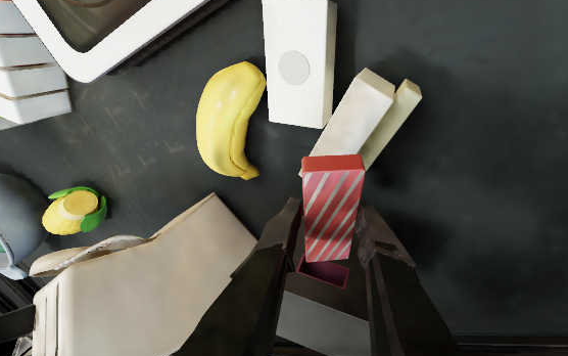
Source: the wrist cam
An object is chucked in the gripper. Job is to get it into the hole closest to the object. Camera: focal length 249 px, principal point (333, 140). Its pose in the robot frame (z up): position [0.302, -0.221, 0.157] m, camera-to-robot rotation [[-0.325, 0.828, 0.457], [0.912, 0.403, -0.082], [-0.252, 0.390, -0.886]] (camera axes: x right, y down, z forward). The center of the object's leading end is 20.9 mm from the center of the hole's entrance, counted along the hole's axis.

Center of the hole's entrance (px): (323, 270)
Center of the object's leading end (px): (326, 253)
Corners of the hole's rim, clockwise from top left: (305, 254), (347, 268), (342, 287), (298, 271)
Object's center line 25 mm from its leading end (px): (328, 230)
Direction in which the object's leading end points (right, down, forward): [-0.05, 0.77, 0.64]
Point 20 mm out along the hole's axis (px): (327, 248)
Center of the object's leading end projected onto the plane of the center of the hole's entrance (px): (321, 276)
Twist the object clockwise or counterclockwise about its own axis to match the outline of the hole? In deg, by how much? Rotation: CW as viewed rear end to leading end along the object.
Clockwise, 23 degrees
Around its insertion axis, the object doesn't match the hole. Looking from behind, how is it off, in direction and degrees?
Counter-clockwise by 23°
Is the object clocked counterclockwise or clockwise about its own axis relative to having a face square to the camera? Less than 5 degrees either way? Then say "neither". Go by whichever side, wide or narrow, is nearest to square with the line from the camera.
Counterclockwise
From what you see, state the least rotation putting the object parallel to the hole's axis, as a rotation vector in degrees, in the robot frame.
[3, -14, -2]
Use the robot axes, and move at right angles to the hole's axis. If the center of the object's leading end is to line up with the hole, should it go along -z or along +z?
-z
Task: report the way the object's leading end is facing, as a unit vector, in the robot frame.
[0.94, 0.21, -0.25]
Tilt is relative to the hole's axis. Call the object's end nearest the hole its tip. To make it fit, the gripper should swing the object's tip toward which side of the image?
Left
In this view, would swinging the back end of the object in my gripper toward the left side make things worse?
Yes
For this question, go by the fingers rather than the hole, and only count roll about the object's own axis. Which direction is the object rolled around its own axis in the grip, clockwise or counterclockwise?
Counterclockwise
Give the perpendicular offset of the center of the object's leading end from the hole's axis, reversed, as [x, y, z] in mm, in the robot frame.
[0.1, -0.5, -4.3]
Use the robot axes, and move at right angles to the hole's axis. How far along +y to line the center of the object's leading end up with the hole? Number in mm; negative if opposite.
0
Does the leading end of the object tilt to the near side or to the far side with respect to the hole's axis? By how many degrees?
Far side, 14 degrees
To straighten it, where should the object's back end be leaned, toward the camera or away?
It should be leaned away from the camera.
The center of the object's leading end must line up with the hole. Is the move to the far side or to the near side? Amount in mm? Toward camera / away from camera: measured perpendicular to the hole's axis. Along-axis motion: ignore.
Far side, 4 mm
